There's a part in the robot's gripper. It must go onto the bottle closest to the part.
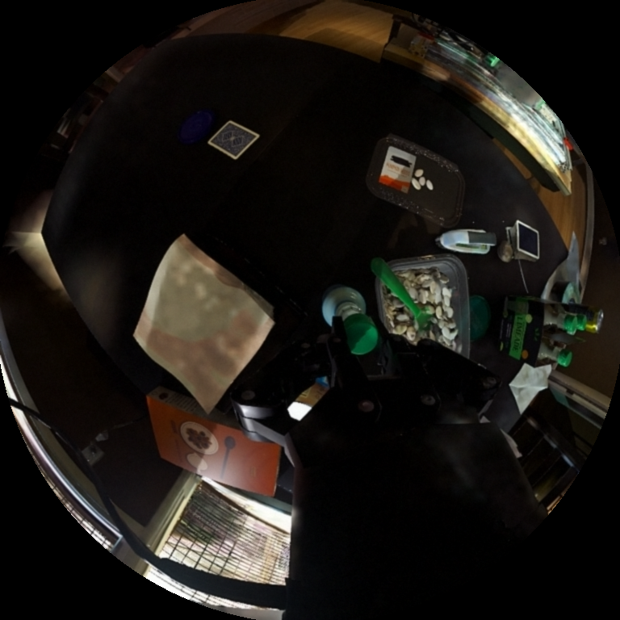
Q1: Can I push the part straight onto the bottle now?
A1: Not yet. Tilt the part's rear end 9° toward the top of the picture, pivoting on its leading end. Move the part 2.5 mm to the left and 4.1 mm toward the top of the picture. Then push it straight on.
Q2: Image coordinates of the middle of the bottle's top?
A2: (352, 321)
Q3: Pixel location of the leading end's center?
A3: (357, 328)
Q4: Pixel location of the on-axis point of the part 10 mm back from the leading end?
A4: (359, 334)
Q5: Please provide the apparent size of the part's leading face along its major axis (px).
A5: 33
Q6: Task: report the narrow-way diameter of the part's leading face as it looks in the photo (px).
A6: 30
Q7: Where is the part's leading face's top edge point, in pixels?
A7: (358, 312)
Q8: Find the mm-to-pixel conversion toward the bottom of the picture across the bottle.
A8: 1.3
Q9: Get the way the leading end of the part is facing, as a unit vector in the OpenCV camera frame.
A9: [0.03, -0.30, 0.95]
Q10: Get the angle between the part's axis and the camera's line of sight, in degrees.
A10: 24
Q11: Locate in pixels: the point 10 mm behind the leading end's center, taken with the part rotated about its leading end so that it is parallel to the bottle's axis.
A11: (359, 332)
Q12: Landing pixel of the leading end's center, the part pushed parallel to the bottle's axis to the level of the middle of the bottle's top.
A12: (355, 326)
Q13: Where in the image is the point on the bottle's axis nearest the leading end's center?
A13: (354, 323)
